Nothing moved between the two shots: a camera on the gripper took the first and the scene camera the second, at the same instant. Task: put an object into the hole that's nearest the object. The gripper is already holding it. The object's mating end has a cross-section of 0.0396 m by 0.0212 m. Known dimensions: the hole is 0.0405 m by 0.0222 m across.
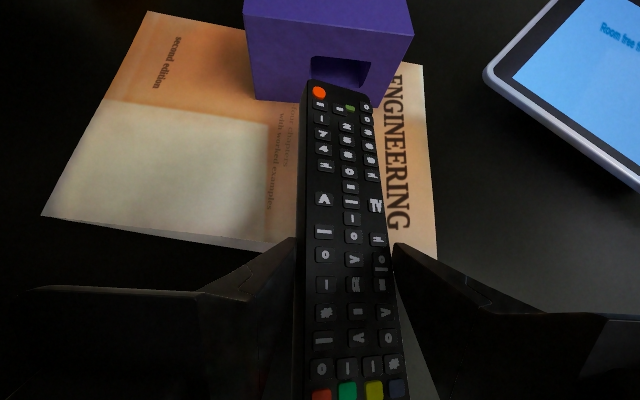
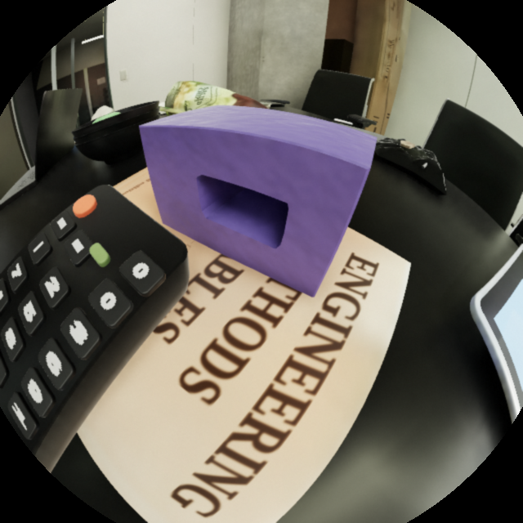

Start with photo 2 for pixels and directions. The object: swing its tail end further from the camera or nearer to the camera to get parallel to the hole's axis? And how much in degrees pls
nearer, 1°
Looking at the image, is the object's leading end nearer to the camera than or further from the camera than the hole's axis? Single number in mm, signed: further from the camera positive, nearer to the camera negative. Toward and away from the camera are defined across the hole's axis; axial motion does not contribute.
-2.7
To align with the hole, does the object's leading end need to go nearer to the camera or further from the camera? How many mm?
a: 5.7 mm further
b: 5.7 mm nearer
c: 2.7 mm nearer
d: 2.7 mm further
d
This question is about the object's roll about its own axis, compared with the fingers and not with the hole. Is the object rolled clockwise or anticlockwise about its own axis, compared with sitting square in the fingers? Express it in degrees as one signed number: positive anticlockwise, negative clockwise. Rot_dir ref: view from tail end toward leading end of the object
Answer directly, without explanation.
-20
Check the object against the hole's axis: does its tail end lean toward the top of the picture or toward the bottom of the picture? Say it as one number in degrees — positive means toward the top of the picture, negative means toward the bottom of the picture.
-1
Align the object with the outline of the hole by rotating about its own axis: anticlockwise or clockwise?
anticlockwise
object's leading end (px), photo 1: (333, 97)
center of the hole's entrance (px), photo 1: (338, 73)
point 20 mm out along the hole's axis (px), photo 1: (340, 95)
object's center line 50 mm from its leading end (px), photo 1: (337, 173)
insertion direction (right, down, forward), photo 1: [-0.02, -0.93, 0.37]
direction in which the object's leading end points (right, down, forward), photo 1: [-0.02, -0.94, 0.35]
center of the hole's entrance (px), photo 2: (236, 210)
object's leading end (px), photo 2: (146, 230)
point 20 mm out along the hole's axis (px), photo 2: (201, 240)
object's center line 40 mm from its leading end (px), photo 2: (45, 333)
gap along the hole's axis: 33.6 mm
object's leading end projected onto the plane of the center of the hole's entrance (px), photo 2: (220, 179)
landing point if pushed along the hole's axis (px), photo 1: (331, 56)
